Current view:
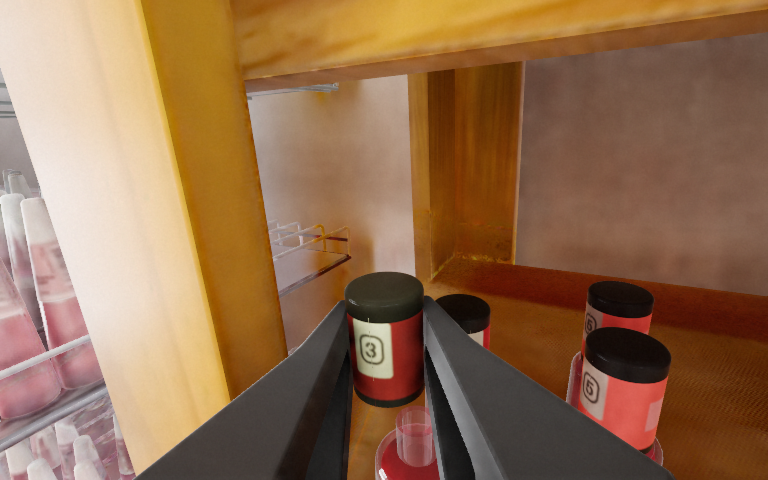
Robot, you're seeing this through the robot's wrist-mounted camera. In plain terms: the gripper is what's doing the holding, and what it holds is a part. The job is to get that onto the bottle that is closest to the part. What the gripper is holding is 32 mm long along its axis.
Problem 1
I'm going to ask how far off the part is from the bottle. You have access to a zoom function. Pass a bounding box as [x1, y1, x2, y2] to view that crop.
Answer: [290, 250, 500, 460]
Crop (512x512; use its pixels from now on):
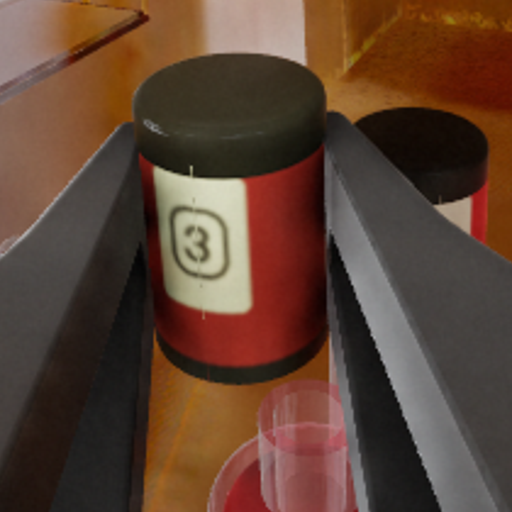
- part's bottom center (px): (242, 321)
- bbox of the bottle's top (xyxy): [257, 378, 360, 456]
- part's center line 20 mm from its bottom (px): (233, 178)
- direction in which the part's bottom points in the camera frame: [0.05, 0.95, 0.31]
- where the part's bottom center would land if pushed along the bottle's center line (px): (247, 411)
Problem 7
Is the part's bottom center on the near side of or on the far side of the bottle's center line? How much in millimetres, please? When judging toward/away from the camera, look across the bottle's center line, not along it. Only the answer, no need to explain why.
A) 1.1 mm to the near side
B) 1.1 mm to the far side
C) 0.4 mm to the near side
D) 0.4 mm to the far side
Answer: B
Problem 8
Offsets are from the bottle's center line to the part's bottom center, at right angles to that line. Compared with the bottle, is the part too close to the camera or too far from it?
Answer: Too far
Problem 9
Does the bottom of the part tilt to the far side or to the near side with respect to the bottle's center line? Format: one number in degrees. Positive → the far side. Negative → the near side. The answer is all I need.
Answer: 0.2
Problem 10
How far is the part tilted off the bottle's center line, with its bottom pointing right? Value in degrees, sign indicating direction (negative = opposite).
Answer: 0.0
